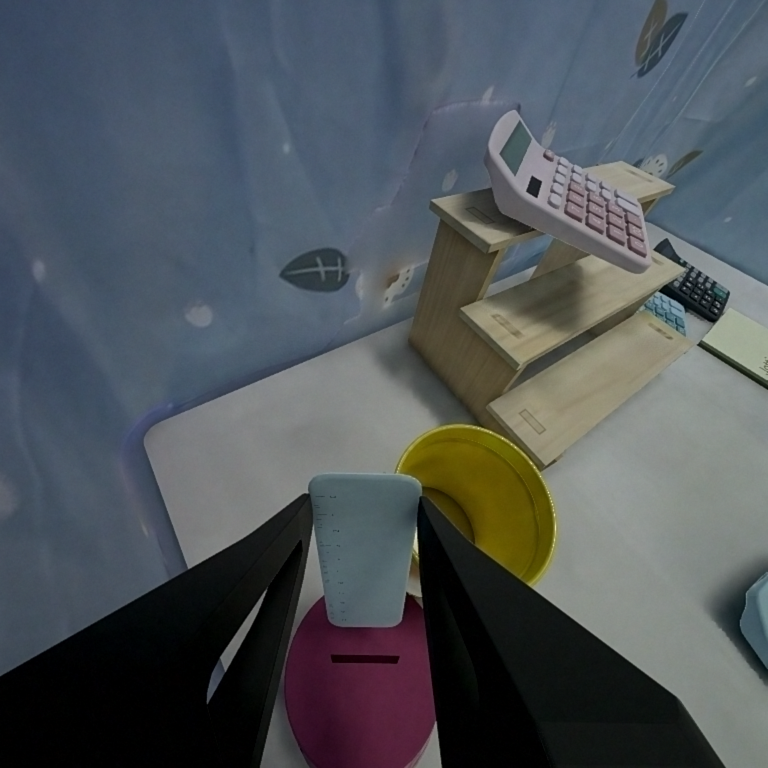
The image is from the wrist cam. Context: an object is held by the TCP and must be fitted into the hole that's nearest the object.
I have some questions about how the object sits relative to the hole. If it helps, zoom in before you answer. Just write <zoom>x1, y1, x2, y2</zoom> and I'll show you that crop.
<zoom>200, 430, 500, 730</zoom>
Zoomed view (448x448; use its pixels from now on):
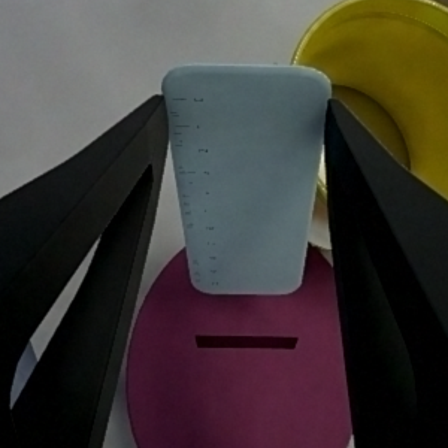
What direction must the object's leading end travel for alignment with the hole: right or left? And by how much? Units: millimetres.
Left, 0.6 mm
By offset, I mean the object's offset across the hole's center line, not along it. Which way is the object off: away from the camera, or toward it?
away
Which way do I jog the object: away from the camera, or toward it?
toward
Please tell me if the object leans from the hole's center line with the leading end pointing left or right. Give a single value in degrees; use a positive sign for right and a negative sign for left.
-0.7
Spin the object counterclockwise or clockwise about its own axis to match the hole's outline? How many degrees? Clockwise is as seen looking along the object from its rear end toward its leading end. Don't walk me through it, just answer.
Clockwise, 0.6°
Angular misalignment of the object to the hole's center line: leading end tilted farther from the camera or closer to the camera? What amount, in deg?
Farther, 3.3°
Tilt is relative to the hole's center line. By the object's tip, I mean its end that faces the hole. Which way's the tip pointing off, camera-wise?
Away from the camera.
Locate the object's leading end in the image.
[246, 293]
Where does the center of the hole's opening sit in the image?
[246, 342]
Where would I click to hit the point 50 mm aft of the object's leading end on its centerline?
[246, 225]
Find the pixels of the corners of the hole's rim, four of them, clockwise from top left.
[195, 335], [297, 336], [297, 349], [193, 347]
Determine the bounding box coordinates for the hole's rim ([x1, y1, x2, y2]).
[193, 335, 297, 349]
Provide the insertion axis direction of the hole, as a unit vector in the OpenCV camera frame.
[-0.02, 0.86, 0.51]
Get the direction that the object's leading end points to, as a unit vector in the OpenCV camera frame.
[-0.03, 0.83, 0.56]
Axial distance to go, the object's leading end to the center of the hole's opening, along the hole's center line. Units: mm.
33.1 mm
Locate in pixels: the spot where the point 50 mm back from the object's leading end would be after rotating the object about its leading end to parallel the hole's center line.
[243, 215]
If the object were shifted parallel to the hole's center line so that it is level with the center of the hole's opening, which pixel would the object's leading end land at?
[247, 332]
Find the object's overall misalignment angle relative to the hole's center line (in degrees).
3.4°
